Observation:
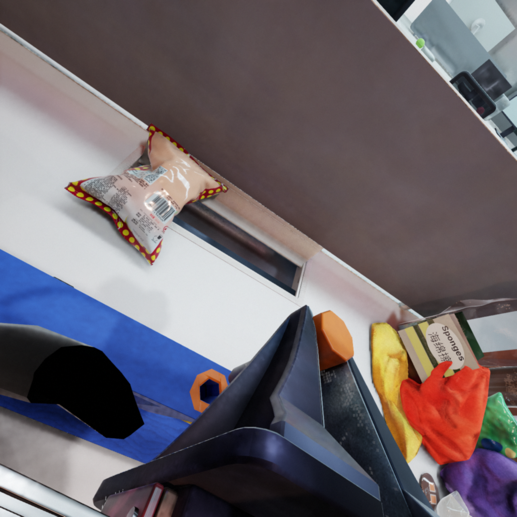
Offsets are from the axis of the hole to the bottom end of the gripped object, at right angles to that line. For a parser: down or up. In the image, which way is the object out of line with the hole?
up
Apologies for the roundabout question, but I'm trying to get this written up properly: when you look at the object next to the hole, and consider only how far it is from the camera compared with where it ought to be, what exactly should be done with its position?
Move it closer to the camera
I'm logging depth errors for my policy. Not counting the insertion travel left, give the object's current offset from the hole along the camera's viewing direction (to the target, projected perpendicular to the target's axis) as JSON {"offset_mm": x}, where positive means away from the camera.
{"offset_mm": 7.6}
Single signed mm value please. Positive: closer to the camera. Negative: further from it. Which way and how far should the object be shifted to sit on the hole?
7.6
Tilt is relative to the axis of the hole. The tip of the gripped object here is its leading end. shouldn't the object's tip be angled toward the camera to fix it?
no
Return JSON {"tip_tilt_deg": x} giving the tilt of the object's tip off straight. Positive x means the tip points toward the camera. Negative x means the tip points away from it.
{"tip_tilt_deg": 13}
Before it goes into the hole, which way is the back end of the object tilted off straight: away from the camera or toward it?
The back end is tilted 13° away from the camera.
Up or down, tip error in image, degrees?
Down 10°
